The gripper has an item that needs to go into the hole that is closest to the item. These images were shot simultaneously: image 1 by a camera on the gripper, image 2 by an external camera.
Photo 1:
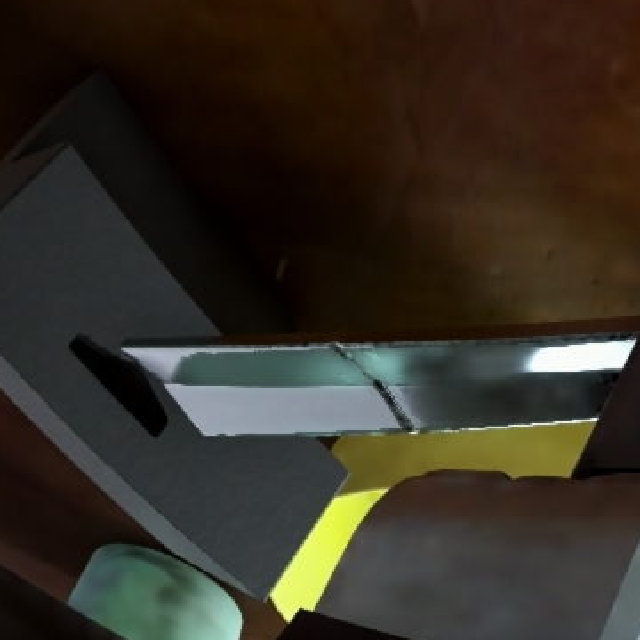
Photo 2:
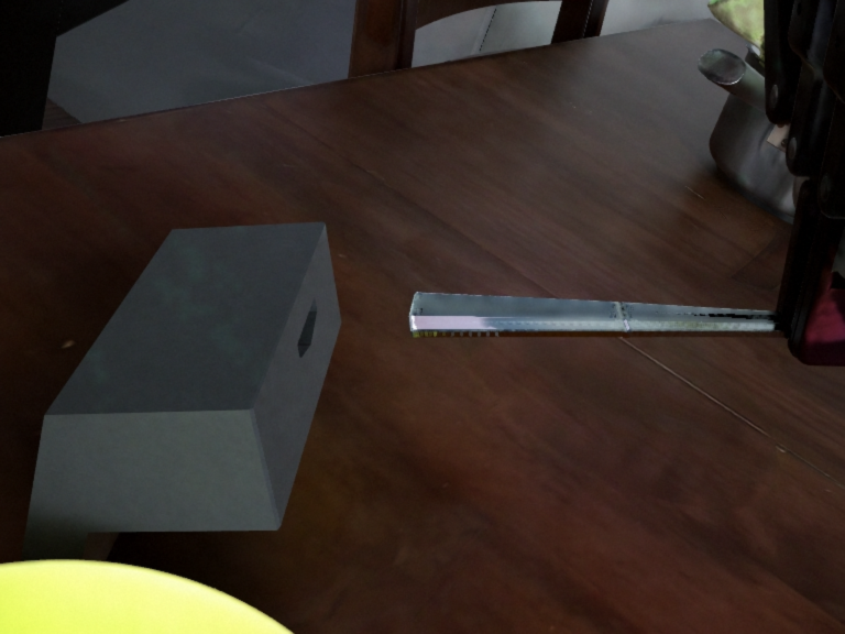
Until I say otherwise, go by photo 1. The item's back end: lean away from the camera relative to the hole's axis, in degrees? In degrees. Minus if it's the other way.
0
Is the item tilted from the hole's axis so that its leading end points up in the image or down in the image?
Down
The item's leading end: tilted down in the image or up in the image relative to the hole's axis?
Down
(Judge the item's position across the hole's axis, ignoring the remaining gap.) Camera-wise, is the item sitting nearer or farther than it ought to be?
nearer
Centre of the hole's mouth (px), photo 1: (125, 378)
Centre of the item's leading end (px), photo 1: (164, 385)
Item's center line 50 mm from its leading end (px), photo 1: (379, 381)
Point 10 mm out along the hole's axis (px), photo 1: (147, 384)
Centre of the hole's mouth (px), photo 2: (308, 331)
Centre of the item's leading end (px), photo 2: (409, 316)
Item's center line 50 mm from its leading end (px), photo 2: (622, 319)
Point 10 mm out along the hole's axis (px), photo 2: (350, 330)
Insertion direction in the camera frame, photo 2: [-0.99, 0.04, 0.12]
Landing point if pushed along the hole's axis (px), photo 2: (310, 320)
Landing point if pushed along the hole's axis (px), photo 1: (107, 370)
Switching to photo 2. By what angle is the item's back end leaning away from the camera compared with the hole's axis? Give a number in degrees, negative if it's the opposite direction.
5
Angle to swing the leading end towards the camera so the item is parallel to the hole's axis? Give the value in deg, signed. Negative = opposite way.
-5
